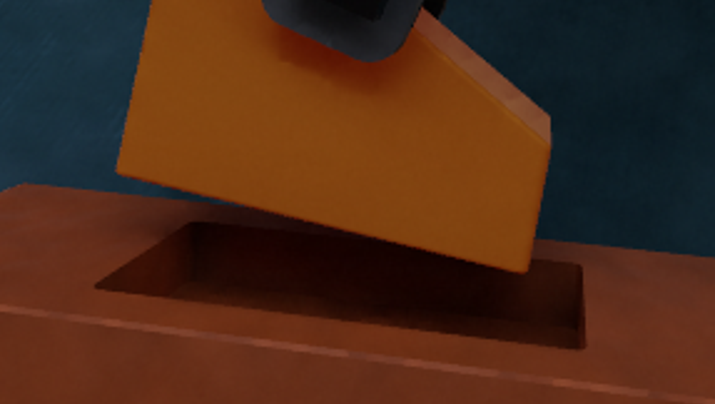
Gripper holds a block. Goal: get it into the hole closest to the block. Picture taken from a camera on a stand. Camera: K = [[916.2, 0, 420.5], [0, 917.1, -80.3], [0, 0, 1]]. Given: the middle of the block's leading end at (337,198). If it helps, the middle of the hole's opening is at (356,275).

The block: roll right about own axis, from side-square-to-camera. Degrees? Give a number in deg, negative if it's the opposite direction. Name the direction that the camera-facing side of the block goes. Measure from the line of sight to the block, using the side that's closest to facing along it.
-10
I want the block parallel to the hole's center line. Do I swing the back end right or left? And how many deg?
8° left
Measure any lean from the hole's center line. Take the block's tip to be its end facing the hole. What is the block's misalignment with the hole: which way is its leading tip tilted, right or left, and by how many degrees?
Left, 8 degrees
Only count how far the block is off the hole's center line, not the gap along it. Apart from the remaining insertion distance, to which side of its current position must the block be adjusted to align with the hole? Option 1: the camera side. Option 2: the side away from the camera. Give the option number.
1
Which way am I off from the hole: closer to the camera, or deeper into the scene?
Deeper into the scene.
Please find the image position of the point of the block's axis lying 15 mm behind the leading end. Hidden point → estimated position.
(355,107)
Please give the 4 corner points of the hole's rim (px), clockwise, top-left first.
(88,288), (192,220), (582,263), (587,351)
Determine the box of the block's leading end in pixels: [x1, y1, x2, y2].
[111, 139, 531, 276]
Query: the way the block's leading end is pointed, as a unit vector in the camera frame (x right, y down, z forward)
[-0.19, 0.98, -0.05]
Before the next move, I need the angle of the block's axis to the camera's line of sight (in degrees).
75
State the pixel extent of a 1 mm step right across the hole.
6.8
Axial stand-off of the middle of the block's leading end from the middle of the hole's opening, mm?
7.2 mm
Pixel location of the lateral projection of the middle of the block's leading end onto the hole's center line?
(360,225)
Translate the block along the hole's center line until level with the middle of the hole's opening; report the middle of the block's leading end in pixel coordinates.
(334,243)
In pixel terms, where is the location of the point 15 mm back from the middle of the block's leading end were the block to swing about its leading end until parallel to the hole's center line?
(343,106)
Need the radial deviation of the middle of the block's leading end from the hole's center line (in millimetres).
15.4
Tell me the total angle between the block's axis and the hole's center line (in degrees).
8
